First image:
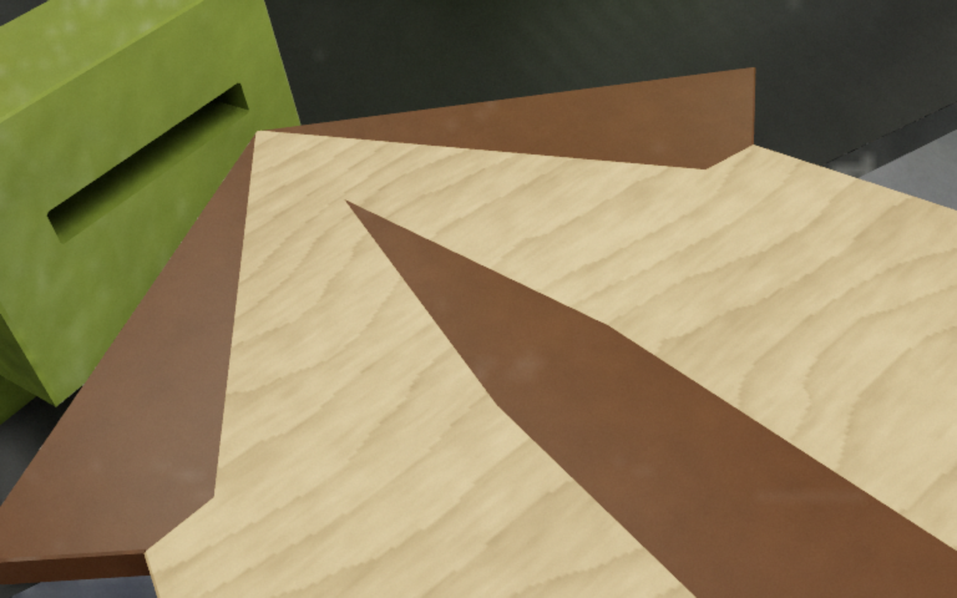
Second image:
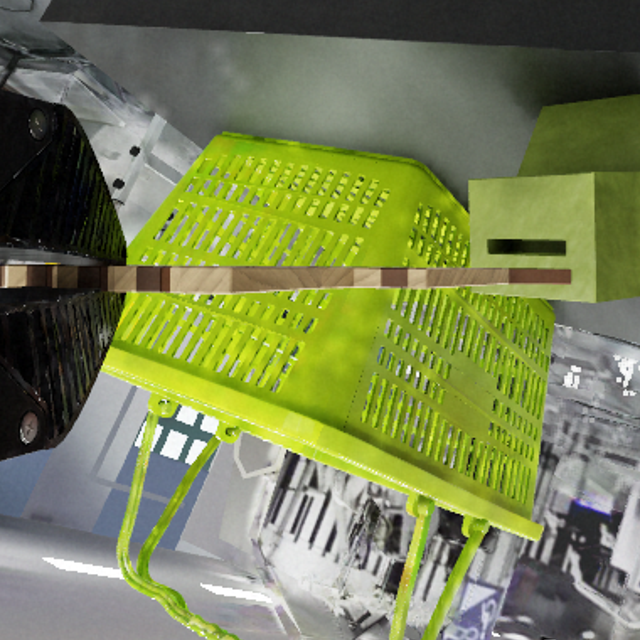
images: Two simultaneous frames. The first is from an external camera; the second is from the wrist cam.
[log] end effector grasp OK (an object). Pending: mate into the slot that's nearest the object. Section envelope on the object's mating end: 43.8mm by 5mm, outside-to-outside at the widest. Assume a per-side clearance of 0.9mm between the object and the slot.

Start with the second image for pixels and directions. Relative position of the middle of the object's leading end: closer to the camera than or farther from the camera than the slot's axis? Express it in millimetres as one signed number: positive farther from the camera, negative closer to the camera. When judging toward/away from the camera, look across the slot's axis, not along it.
3
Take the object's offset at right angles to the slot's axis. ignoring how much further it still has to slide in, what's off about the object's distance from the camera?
it's too far
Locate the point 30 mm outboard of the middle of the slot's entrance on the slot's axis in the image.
(473, 251)
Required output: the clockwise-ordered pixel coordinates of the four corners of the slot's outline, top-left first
(487, 238), (566, 240), (566, 256), (487, 254)
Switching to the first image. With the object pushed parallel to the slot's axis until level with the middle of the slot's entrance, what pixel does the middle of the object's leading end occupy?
(146, 108)
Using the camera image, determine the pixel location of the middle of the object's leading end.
(260, 143)
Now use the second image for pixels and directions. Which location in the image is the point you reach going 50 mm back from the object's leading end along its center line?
(399, 274)
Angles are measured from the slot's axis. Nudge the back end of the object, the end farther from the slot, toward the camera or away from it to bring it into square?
Away from it
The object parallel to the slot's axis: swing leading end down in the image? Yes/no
No
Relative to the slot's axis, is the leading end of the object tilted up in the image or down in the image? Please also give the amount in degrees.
Down, 3°
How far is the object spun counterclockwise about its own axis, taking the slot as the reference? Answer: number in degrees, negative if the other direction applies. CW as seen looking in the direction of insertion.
1
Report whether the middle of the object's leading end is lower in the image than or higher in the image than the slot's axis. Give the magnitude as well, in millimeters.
Lower, 9 mm
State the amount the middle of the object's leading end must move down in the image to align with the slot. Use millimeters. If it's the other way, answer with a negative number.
-9
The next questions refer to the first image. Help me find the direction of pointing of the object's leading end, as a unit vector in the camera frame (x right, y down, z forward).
[-0.63, -0.49, 0.60]
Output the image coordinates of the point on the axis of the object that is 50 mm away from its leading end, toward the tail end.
(453, 297)
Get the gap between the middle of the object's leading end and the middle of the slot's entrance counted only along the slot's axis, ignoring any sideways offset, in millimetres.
28 mm
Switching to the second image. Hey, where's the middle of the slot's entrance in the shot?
(525, 247)
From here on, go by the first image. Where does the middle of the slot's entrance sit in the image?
(155, 158)
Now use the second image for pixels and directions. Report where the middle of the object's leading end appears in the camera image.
(472, 273)
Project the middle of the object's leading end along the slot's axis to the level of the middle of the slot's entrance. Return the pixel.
(522, 269)
